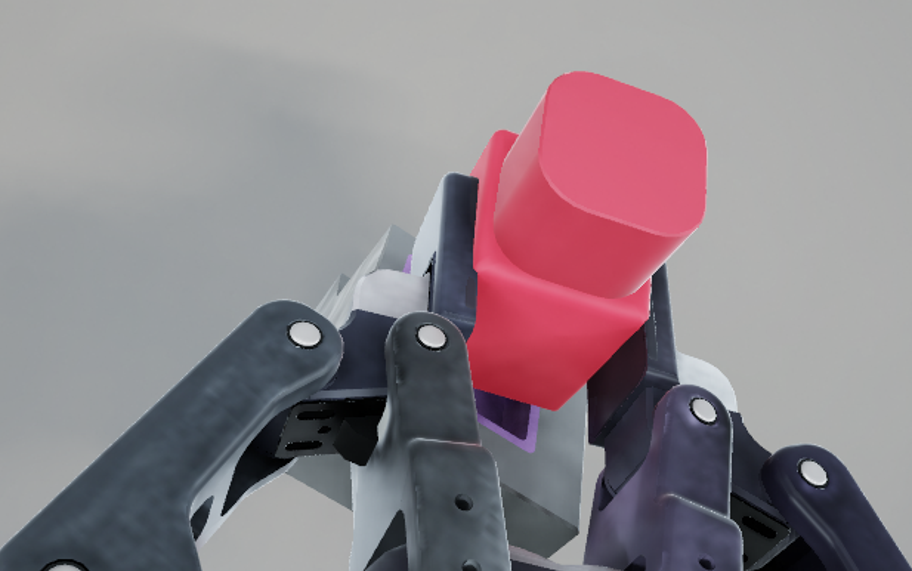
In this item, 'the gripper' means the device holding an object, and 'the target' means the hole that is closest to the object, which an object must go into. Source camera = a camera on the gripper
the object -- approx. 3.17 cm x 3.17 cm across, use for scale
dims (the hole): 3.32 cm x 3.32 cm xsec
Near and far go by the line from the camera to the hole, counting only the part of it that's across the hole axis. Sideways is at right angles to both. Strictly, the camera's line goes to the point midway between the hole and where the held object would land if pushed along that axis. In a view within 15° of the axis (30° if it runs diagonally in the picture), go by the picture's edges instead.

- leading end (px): (494, 323)
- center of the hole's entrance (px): (468, 348)
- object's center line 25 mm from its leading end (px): (543, 259)
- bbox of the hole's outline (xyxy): [385, 262, 539, 442]
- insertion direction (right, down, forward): [-0.53, 0.61, 0.60]
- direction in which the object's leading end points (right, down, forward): [-0.29, 0.44, 0.85]
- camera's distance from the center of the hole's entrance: 20.7 cm
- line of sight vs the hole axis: 56 deg
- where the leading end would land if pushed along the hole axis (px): (470, 348)
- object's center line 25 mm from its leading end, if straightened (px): (570, 240)
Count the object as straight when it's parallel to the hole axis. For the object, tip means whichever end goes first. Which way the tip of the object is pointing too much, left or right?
It points too much to the right.
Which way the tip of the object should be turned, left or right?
It should be turned to the left.
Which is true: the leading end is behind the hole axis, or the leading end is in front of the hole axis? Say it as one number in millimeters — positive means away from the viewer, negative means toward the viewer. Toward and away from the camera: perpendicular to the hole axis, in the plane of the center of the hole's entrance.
0.7
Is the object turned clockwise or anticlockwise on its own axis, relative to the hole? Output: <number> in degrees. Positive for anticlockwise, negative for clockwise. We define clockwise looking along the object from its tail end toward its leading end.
10
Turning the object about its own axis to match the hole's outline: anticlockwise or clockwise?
clockwise
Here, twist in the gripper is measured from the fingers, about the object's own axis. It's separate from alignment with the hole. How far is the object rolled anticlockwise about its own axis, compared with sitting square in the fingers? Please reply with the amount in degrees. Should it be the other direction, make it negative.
-1
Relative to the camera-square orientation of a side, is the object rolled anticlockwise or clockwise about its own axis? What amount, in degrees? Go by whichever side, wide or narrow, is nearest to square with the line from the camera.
25 deg anticlockwise
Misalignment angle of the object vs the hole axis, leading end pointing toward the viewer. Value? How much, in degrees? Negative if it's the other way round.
-22
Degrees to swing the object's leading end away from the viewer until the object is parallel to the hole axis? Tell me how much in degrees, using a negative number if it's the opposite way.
-22
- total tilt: 22 deg
